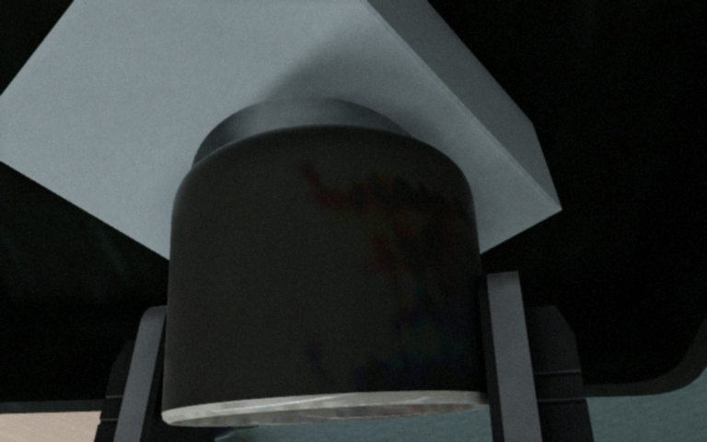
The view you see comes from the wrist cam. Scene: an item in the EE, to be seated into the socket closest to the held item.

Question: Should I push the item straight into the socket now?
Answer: No. Swing the item's tail end 6° to the left and 24° nearer to the camera, pivoting on its leading end. Move the item 0.18 cm to the left and 1.82 cm further from the camera. Then slide it straight in.
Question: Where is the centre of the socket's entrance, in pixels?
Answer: [314, 200]
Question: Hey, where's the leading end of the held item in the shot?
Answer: [324, 183]
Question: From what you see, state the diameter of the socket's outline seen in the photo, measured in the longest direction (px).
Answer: 248
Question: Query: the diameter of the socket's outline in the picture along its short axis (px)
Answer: 181
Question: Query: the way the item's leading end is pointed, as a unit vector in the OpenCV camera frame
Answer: [-0.05, -0.94, 0.35]
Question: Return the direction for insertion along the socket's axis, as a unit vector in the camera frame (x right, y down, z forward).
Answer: [0.01, -0.70, 0.71]
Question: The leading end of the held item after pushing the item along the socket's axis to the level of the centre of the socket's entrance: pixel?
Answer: [327, 139]
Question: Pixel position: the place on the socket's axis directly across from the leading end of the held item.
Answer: [310, 244]
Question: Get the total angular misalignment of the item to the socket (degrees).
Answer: 25
